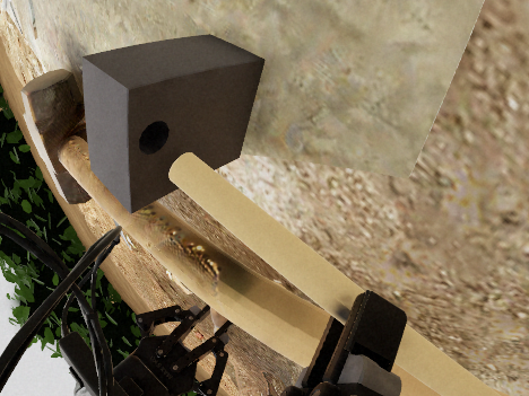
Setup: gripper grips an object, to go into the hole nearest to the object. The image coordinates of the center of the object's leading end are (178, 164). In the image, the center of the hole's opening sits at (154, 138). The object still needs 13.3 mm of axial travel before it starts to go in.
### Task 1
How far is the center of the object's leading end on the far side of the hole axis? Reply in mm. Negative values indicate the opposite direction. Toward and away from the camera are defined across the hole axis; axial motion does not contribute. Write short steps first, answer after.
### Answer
Leading end at (178, 164), hole at (154, 138)
Gap along the axis ≈ 13.3 mm
Pushed straight in, it lands at (159, 148)
Its miss has a component of 10.5 px further from the camera
Scale that way ≈ 1.54 px/mm
Offset = 10.5 / 1.54 = 6.8 mm
So: 6.8

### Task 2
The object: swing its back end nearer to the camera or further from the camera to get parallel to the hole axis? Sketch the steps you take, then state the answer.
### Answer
If it were straight, the object would be seen about 54° from end-on
It's seen about 68° from end-on
Its back end leans 68 - 54 = 14° further from the camera, so its leading end points nearer to the camera
So: Nearer

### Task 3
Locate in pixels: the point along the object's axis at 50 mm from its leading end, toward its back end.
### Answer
(276, 242)

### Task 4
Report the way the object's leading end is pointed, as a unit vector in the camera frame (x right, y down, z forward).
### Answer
[-0.78, -0.62, 0.07]

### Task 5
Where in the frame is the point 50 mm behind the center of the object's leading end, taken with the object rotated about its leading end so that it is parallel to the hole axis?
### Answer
(272, 241)
